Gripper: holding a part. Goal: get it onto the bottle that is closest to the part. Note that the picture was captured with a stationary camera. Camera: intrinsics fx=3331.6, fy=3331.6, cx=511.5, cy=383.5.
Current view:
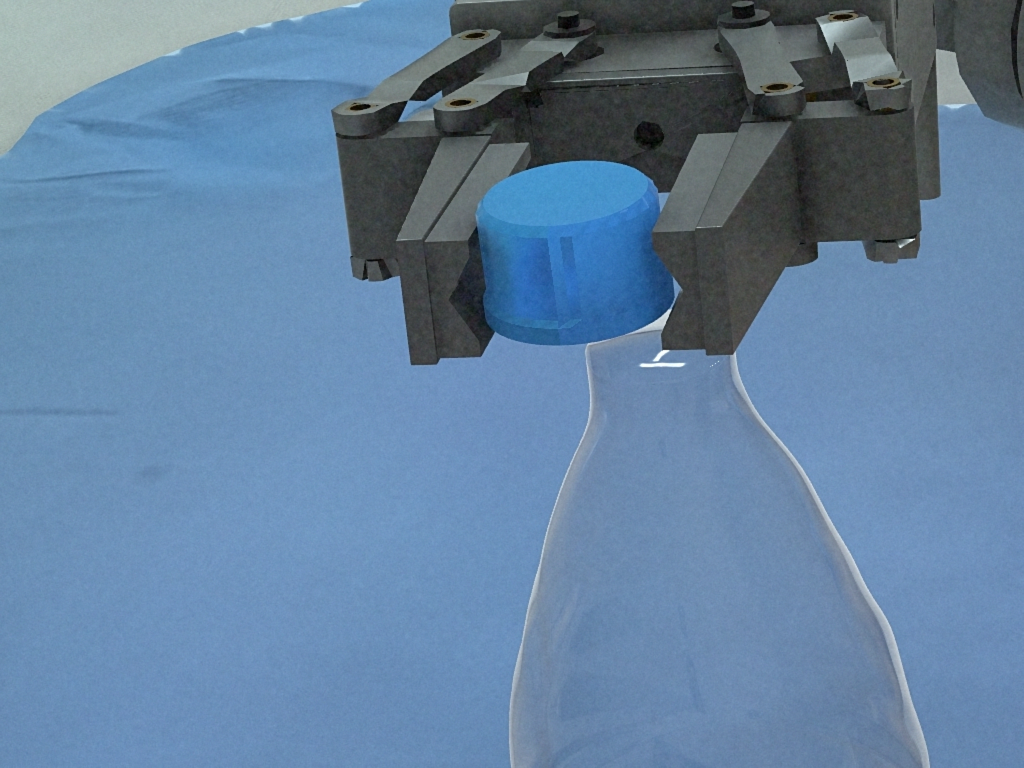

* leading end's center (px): (579, 304)
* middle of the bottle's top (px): (659, 344)
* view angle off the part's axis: 66°
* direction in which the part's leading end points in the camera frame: [0.13, 0.90, 0.42]
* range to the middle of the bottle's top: 57.9 cm
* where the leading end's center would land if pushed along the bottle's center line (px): (588, 361)

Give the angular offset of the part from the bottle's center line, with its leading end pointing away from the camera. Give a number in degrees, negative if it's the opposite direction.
-3

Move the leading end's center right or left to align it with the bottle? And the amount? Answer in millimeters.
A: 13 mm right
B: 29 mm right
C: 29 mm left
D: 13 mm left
A

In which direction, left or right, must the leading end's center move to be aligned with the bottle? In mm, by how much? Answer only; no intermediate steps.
right, 13 mm

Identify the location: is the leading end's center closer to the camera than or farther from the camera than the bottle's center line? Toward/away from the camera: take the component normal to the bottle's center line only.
closer

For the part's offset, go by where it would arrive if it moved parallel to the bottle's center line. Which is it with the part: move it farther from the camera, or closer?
Move it farther from the camera, 3 mm.
